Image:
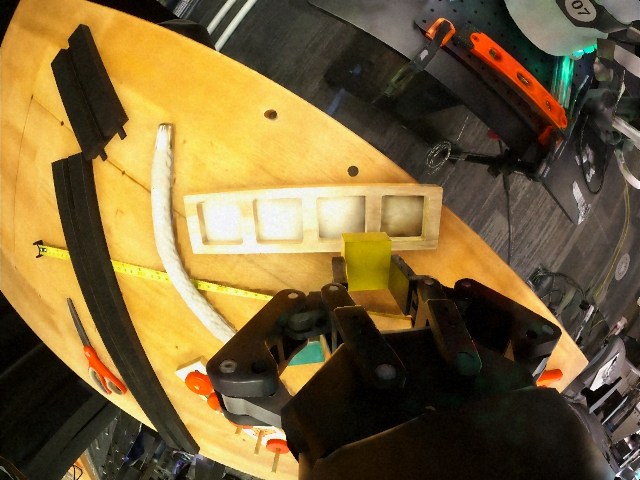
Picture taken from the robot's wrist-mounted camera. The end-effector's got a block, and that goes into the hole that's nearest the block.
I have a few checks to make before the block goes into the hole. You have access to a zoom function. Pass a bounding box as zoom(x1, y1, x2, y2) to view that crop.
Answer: zoom(290, 170, 430, 310)
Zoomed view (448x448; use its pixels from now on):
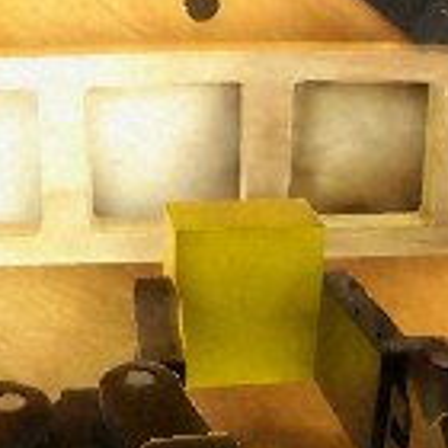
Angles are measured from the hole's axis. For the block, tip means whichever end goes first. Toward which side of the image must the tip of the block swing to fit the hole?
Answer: Right
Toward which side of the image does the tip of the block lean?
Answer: Left
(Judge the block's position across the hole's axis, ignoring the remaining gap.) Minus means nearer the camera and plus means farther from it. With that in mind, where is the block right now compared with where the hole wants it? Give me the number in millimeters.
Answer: +14 mm
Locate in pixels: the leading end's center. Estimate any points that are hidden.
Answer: (233, 275)
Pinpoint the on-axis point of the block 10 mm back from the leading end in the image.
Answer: (242, 295)
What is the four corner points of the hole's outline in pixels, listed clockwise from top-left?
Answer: (82, 85), (246, 81), (245, 231), (89, 235)
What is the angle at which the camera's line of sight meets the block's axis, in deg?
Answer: 25
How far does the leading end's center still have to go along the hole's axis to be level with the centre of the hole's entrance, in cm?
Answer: Unclear from this far: about 3.8 to 6 cm. A closer look would settle it.
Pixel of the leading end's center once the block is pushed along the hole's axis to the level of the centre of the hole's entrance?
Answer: (212, 205)
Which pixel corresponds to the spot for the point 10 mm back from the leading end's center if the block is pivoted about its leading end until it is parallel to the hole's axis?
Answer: (238, 296)
